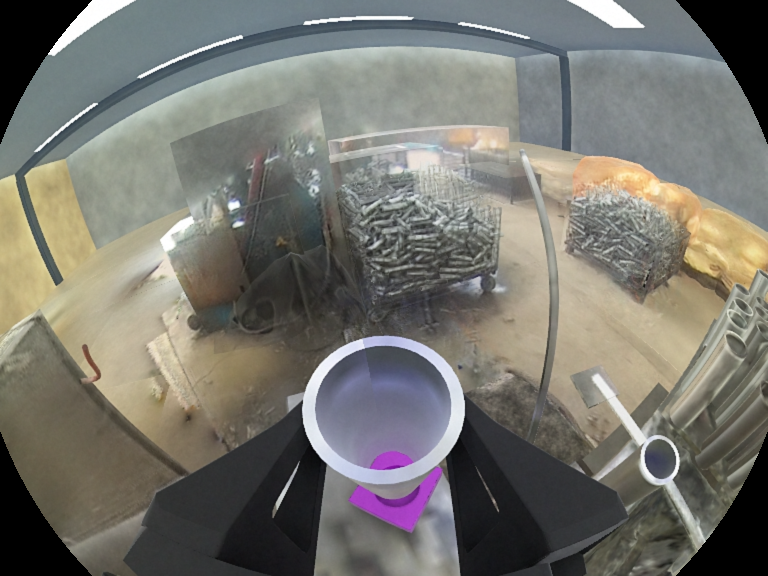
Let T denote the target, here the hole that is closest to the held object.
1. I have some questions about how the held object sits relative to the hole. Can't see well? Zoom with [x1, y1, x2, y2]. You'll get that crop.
[230, 276, 530, 576]
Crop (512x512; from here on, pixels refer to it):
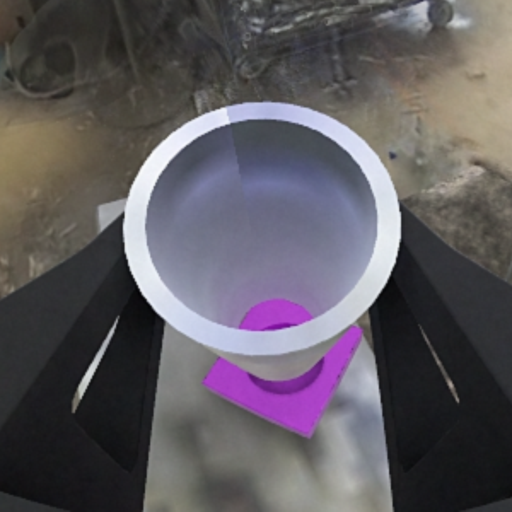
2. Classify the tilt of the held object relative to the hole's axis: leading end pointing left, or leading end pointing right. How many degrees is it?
Left, 1 deg
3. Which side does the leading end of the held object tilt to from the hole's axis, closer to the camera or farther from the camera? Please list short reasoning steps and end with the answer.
If it were straight, the held object would be seen about 19° from end-on
It's seen about 7° from end-on
Its tail end leans 19 - 7 = 12° closer to the camera, so its leading end points farther from the camera
Final answer: Farther
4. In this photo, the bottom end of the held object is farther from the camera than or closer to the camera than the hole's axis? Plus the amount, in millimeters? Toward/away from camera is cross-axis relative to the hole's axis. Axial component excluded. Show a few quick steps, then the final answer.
Leading end at (277, 336), hole at (283, 358)
Gap along the axis ≈ 58.6 mm
Pushed straight in, it lands at (288, 366)
Its miss has a component of 9.0 px closer to the camera
Scale that way ≈ 1.56 px/mm
Offset = 9.0 / 1.56 = 5.8 mm
Final answer: Closer, 5.8 mm
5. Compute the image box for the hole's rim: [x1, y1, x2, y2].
[243, 323, 323, 394]
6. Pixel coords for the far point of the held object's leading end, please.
(263, 293)
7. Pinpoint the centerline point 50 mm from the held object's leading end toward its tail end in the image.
(275, 321)
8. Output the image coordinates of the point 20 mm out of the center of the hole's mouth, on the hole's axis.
(280, 348)
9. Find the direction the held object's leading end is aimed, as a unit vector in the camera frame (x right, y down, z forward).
[0.04, 0.70, 0.72]
